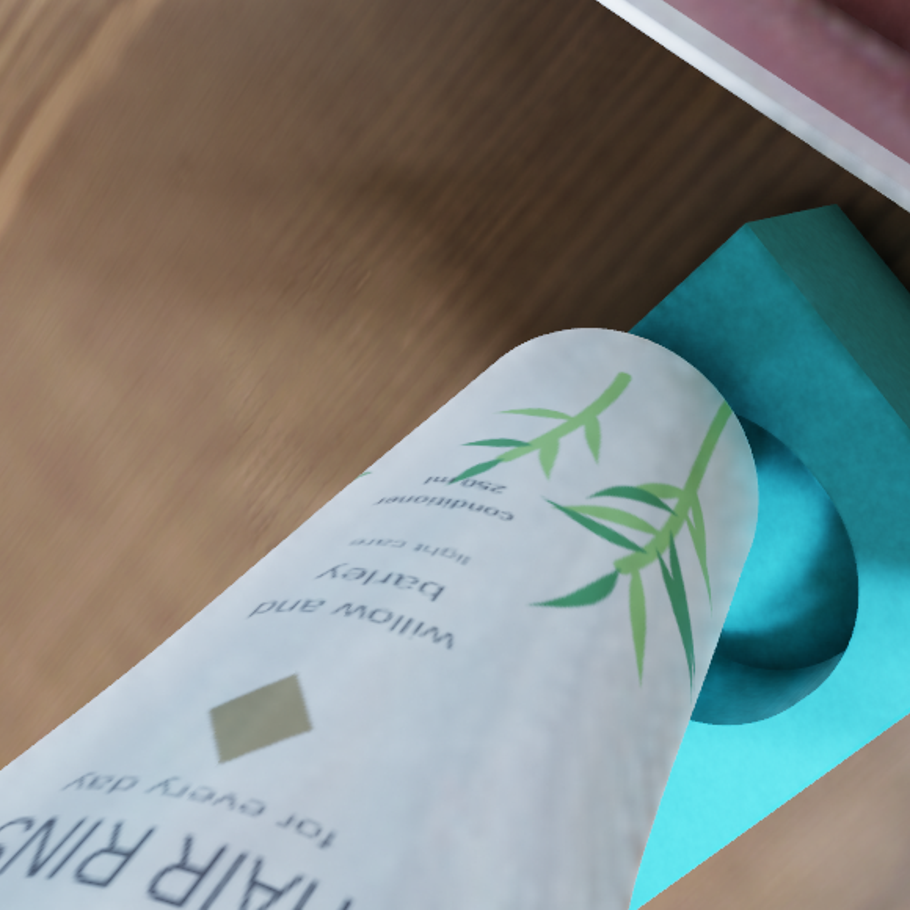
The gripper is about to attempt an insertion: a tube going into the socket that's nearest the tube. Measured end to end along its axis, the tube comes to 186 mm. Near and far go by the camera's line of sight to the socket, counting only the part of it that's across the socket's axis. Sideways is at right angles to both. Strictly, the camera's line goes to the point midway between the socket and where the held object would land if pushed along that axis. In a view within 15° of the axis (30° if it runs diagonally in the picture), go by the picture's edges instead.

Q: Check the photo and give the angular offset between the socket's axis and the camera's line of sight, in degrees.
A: 31
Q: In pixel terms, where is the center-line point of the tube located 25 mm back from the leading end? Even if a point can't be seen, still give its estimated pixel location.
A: (548, 551)
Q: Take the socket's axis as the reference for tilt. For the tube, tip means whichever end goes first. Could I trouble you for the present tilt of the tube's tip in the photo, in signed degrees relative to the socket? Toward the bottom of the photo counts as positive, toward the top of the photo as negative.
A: -12°
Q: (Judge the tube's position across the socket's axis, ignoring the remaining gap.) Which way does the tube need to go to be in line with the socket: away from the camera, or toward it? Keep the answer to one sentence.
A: It needs to go toward the camera.
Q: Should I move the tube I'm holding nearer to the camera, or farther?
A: I should move it nearer.
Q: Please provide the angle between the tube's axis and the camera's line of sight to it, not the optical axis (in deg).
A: 29
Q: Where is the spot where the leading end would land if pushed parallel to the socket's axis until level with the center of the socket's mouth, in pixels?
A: (634, 463)
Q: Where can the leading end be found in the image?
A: (605, 478)
